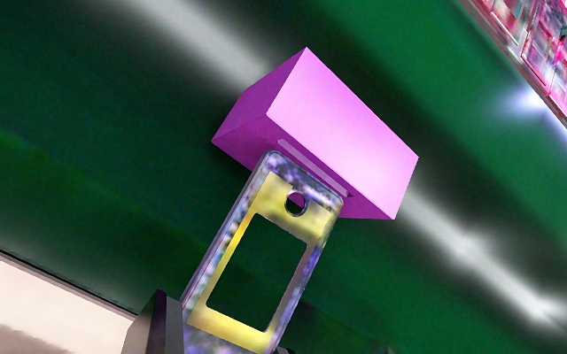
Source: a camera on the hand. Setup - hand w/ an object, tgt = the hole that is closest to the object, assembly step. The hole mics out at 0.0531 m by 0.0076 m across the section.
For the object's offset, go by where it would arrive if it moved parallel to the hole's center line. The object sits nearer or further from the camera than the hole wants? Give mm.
Nearer, 3 mm.

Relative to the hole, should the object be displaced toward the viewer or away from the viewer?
Away from the viewer

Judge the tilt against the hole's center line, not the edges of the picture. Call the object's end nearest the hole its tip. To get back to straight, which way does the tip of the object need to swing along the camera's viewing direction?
Away from the camera

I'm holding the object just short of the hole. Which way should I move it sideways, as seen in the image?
Right.
